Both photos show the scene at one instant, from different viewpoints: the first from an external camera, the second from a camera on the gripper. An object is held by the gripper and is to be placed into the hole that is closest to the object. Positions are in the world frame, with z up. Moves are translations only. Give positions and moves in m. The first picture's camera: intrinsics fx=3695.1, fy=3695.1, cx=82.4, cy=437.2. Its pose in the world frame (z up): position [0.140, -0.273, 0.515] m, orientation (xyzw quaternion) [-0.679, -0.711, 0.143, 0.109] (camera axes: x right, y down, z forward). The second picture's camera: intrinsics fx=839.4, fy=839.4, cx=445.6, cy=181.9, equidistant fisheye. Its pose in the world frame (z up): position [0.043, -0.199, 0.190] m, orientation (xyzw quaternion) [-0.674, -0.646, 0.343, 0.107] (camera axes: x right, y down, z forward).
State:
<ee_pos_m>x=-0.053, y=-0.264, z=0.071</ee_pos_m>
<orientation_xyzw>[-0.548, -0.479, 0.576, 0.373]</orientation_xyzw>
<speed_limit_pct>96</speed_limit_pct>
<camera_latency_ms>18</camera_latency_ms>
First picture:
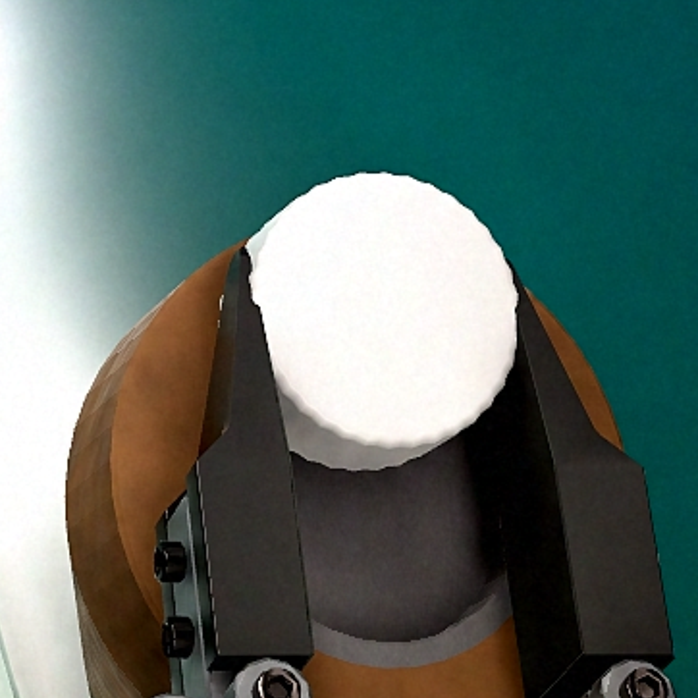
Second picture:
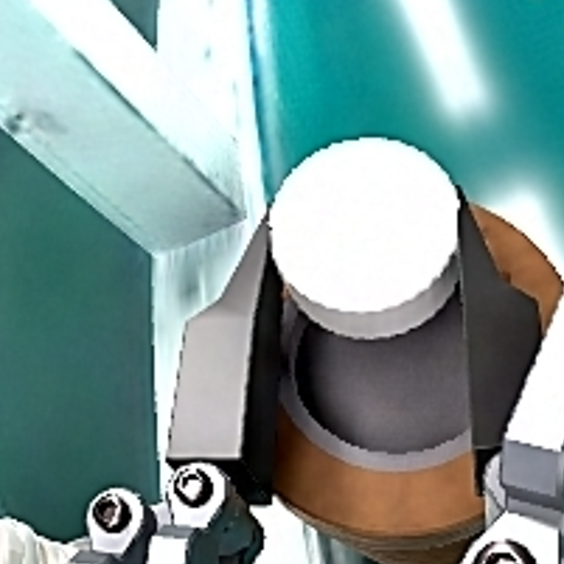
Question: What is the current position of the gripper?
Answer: x=-0.053, y=-0.264, z=0.071
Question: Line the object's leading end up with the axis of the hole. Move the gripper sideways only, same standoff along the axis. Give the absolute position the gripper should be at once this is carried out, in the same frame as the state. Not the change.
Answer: x=-0.035, y=-0.258, z=0.068
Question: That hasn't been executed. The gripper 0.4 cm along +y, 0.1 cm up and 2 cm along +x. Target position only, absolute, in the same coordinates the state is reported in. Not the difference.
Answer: x=-0.033, y=-0.260, z=0.072
